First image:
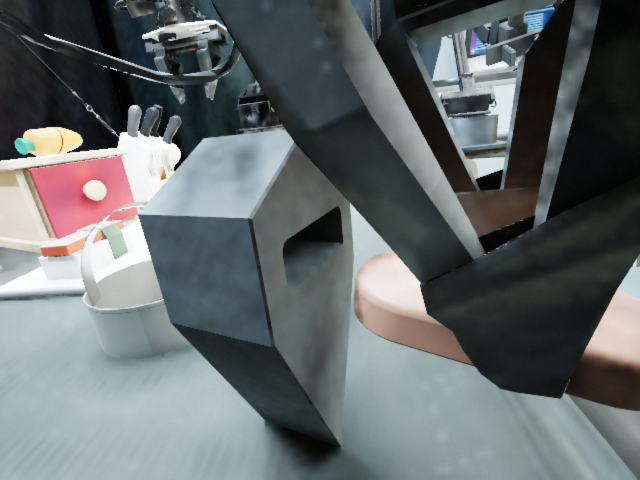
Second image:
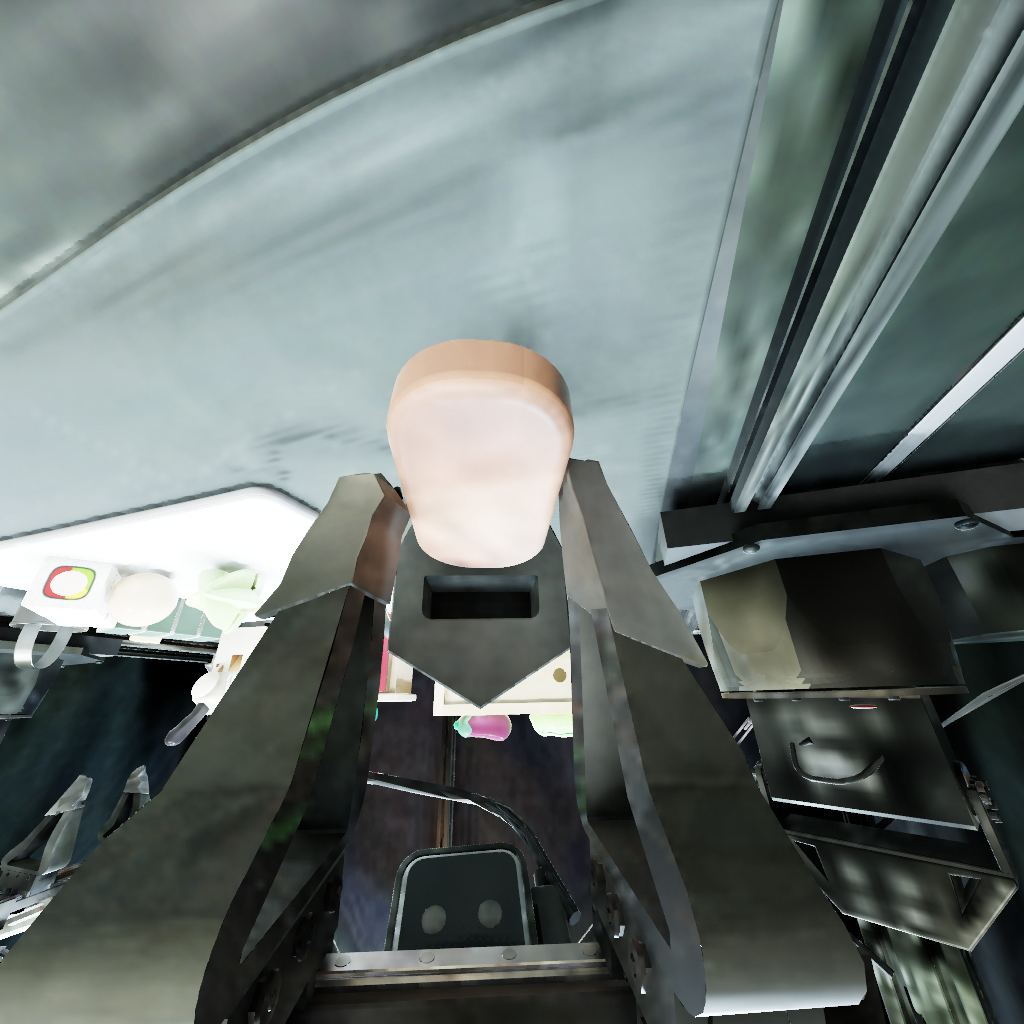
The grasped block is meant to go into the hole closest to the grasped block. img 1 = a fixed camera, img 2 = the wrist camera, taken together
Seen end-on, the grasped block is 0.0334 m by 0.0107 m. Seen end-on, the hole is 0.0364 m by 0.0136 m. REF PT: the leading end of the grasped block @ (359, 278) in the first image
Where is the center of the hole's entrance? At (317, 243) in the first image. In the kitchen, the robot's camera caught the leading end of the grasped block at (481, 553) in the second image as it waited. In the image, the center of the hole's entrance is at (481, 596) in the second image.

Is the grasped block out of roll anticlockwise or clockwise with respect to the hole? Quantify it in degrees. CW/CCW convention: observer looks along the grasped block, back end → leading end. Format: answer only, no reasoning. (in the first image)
clockwise, 1.5°
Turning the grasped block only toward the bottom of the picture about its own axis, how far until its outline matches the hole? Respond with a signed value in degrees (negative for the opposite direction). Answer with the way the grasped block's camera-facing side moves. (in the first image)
1.5
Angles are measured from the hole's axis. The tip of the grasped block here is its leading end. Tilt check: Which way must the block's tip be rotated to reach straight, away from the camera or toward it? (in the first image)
The tip must be rotated 3.1° away from the camera.
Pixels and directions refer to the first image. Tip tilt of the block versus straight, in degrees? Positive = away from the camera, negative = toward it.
-3.1°
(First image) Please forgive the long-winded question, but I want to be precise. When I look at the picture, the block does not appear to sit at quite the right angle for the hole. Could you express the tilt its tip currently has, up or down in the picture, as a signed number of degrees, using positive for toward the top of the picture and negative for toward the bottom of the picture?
+6.2°
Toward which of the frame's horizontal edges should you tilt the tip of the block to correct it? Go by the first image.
Toward the bottom edge
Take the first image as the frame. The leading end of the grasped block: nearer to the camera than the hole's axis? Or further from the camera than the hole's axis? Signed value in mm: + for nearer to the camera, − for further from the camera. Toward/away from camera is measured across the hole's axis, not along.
-4.3
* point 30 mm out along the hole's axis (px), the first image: (426, 250)
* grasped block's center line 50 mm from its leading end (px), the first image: (574, 327)
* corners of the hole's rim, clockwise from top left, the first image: (281, 243), (340, 204), (343, 243), (288, 294)
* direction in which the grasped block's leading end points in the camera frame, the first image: [-0.90, -0.17, 0.40]
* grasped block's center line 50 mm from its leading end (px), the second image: (482, 436)
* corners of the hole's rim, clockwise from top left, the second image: (424, 575), (537, 575), (540, 617), (420, 619)
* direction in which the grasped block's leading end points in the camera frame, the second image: [-0.07, 0.54, 0.84]
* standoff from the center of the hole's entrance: 12.0 mm
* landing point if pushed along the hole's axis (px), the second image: (481, 566)
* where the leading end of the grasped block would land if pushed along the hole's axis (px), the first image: (321, 274)
